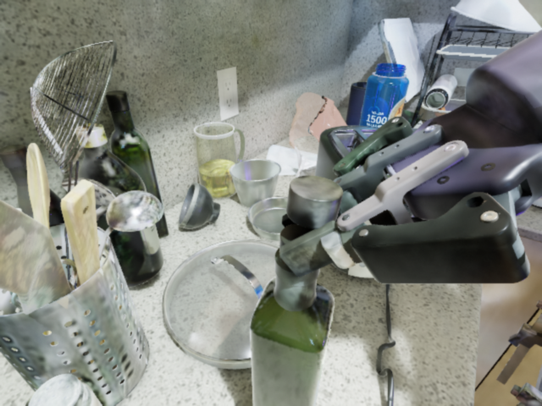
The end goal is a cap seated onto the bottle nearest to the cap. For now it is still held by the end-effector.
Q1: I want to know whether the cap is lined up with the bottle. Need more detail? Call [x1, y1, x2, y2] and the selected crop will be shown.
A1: [250, 150, 370, 270]
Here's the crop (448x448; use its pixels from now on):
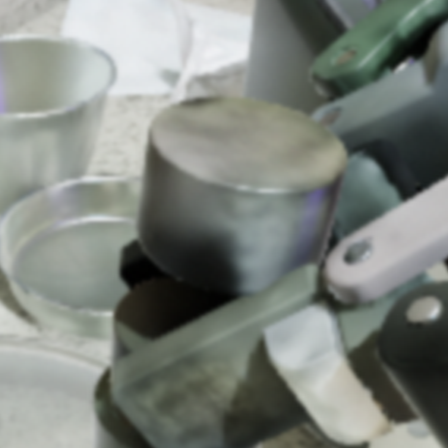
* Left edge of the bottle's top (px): (112, 312)
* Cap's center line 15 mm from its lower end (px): (243, 162)
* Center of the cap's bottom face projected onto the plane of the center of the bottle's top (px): (219, 317)
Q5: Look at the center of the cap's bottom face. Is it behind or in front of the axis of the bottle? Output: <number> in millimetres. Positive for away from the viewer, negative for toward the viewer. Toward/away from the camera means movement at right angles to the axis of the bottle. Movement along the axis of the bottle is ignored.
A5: +1.5
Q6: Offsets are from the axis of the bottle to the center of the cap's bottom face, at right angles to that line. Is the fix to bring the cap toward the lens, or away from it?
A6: Toward the lens, 1.5 mm.
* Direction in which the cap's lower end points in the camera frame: [-0.10, 0.85, 0.51]
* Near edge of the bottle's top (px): (180, 369)
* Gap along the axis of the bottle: 15.2 mm
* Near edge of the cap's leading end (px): (224, 297)
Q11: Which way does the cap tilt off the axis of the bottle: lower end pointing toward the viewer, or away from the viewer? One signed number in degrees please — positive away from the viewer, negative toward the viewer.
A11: -3.1
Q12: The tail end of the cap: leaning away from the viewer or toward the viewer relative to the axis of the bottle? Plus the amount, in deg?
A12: Away, 3.1 degrees
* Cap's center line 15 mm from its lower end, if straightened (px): (236, 163)
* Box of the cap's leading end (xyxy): [135, 195, 320, 299]
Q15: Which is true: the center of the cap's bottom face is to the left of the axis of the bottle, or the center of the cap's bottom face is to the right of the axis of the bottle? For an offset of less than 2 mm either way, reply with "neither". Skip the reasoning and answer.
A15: Right
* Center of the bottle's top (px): (186, 319)
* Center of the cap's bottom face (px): (227, 243)
